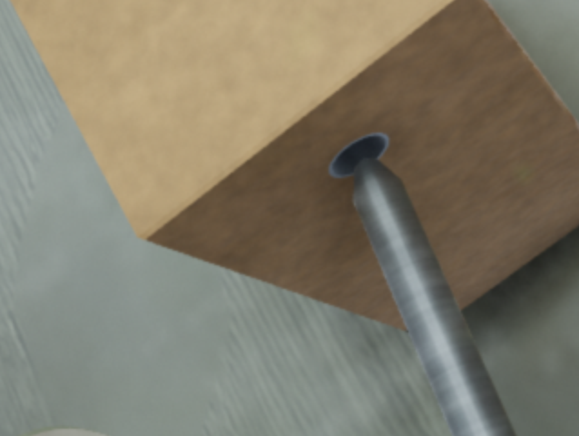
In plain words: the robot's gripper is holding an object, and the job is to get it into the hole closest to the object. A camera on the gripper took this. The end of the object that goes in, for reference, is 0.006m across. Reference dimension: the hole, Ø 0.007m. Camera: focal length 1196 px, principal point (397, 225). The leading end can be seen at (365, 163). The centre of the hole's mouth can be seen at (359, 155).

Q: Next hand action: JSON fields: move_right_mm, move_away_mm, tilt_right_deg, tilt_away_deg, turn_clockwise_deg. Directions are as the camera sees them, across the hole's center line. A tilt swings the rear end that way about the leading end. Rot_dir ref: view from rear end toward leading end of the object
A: {"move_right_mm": -0.1, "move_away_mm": -0.3, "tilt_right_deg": 8, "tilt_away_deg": 5, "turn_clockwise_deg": 0}
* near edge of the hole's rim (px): (351, 144)
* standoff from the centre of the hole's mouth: 1.2 mm
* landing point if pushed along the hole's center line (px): (360, 155)
